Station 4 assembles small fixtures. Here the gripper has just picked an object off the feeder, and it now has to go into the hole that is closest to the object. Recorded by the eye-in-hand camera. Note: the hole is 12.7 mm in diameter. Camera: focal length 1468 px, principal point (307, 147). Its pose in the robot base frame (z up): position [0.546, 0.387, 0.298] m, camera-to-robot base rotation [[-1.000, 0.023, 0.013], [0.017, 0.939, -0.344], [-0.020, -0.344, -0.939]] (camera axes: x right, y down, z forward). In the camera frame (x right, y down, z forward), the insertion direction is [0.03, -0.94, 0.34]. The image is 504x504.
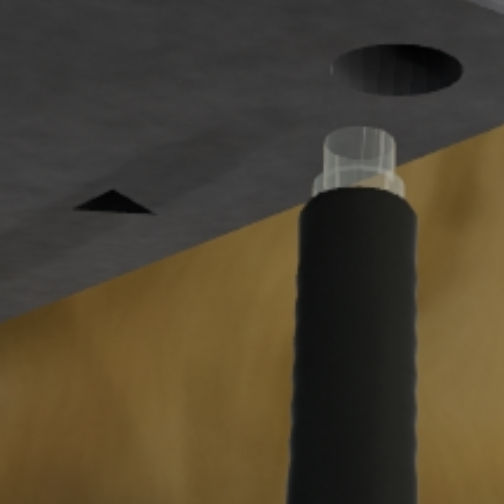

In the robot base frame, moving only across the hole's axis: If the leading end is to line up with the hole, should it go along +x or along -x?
-x
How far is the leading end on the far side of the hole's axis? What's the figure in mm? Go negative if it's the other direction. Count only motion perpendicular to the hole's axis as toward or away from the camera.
-1
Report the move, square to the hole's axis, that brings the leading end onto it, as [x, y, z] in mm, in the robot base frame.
[-3.4, 0.2, -0.7]
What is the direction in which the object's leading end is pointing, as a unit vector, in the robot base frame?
[-0.05, -0.99, -0.14]
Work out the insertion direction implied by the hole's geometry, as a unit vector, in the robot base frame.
[-0.05, -1.00, 0.00]
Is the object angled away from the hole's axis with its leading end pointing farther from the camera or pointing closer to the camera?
Farther
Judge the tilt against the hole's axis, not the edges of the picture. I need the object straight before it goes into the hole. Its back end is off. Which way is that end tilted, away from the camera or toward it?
Toward the camera.
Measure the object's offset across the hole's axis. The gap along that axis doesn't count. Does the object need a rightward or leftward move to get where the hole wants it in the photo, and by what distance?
Rightward, 3 mm
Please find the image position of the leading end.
(359, 143)
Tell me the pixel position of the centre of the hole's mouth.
(396, 70)
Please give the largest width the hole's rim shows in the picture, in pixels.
133
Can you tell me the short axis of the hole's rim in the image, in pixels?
52
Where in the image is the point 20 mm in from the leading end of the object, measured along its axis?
(355, 344)
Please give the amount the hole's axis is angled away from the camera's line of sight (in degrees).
67
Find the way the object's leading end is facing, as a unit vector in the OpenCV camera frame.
[0.04, -0.88, 0.47]
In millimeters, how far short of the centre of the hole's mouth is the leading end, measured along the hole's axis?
8 mm
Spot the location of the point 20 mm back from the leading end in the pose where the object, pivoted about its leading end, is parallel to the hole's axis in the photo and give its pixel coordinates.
(355, 353)
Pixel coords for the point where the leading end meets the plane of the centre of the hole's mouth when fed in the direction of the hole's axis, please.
(361, 67)
